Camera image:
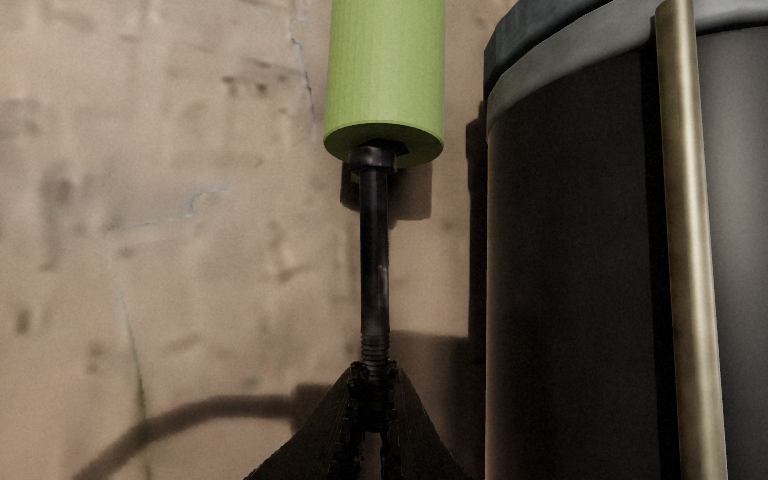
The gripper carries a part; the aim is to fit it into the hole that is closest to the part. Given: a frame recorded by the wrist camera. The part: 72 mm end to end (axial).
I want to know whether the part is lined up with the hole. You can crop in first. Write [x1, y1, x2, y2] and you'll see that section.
[260, 70, 510, 320]
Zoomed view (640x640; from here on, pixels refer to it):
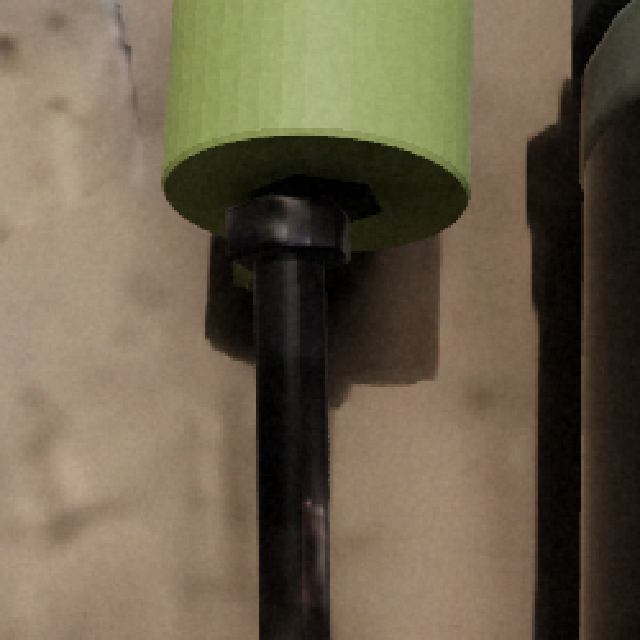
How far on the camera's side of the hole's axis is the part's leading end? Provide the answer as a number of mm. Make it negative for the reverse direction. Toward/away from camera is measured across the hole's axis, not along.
+0.1
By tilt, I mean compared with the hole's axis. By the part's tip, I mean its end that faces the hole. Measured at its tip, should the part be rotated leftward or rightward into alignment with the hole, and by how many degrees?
Rightward, 3°
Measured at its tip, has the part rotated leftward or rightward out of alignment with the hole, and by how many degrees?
Leftward, 3°
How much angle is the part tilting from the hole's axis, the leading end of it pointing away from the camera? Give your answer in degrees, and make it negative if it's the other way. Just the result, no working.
-5
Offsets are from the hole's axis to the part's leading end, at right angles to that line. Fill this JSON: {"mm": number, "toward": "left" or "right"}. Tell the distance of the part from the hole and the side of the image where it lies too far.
{"mm": 2.8, "toward": "left"}
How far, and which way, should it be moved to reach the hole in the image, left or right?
2.8 mm right
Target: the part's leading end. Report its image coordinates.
(288, 210)
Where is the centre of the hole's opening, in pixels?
(315, 202)
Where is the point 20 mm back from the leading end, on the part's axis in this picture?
(291, 400)
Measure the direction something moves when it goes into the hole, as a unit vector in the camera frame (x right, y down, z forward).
[0.04, -0.99, 0.15]
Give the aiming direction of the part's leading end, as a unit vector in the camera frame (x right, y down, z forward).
[-0.02, -1.00, 0.06]
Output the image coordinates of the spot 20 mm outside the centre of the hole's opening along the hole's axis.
(308, 390)
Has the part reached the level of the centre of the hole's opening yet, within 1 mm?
Yes
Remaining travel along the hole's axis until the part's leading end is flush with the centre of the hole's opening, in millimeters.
1.0 mm
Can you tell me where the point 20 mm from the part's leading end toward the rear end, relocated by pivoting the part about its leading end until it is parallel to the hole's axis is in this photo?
(280, 398)
